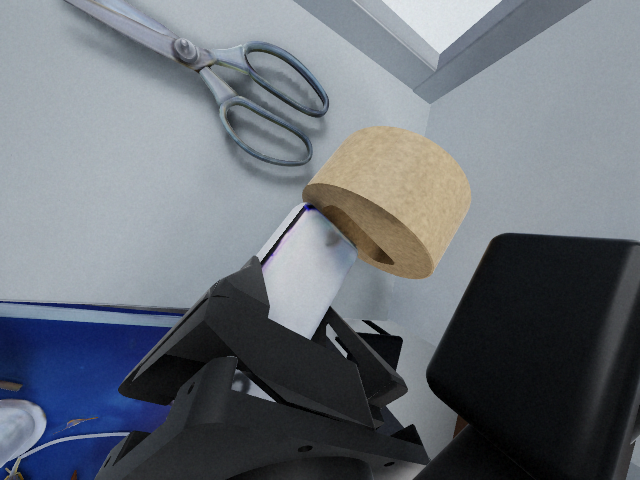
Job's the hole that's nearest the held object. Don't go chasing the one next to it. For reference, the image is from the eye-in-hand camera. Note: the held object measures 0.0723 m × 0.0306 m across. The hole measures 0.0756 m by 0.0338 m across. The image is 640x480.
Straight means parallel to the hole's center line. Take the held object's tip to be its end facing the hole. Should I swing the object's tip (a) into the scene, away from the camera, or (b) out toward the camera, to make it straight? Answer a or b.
b
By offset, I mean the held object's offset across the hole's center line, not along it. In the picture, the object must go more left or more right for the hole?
More right
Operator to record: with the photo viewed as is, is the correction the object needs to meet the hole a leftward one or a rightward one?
Rightward
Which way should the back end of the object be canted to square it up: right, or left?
It should be canted left.
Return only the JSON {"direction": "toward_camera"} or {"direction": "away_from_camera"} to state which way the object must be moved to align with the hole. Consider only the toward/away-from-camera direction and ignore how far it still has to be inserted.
{"direction": "toward_camera"}
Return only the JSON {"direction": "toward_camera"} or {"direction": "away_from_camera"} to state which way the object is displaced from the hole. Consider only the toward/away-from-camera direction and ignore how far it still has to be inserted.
{"direction": "away_from_camera"}
